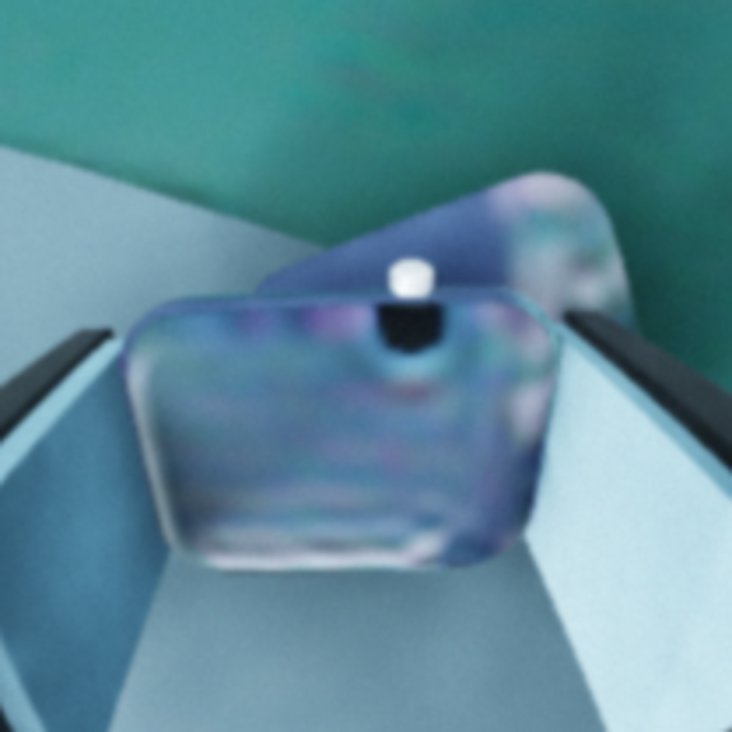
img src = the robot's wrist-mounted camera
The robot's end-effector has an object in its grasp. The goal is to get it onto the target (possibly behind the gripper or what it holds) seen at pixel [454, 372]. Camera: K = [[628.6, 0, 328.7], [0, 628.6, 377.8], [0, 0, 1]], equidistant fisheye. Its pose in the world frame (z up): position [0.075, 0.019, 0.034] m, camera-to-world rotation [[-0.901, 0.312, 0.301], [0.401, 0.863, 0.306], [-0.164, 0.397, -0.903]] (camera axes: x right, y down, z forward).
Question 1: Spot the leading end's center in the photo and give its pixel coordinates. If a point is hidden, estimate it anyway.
[342, 421]
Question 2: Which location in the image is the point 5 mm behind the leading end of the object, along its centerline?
[342, 447]
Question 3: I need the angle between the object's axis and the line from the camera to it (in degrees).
33
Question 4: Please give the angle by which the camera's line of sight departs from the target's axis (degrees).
23
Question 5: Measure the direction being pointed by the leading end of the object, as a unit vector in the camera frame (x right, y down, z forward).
[0.00, -0.49, 0.87]
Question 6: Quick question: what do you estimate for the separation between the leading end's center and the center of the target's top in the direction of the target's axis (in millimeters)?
9
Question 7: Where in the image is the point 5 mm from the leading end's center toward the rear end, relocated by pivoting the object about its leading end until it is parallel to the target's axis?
[335, 443]
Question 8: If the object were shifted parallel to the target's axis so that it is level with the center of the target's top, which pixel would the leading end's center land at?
[352, 389]
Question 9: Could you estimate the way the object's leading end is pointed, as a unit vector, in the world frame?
[0.11, -0.15, -0.98]
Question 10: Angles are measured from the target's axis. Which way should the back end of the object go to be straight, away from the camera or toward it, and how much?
Toward the camera, 5 degrees.
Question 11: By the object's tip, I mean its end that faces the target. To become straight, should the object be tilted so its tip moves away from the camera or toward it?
It should be tilted so its tip moves away from the camera.
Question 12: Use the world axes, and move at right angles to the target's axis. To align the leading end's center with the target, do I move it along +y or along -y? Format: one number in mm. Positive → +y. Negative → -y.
2
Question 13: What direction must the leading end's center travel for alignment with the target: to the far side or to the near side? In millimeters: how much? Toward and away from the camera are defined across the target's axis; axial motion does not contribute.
4 mm to the near side
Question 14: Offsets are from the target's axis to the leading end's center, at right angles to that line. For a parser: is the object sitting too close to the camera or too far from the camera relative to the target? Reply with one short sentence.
It is too far from the camera.
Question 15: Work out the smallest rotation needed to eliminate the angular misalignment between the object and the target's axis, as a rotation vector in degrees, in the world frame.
[9, 6, 0]
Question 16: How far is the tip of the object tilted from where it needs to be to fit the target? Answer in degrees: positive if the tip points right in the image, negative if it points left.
-10°
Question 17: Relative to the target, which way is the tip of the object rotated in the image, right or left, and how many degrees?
Left, 10 degrees
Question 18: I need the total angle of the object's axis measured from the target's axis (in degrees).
11
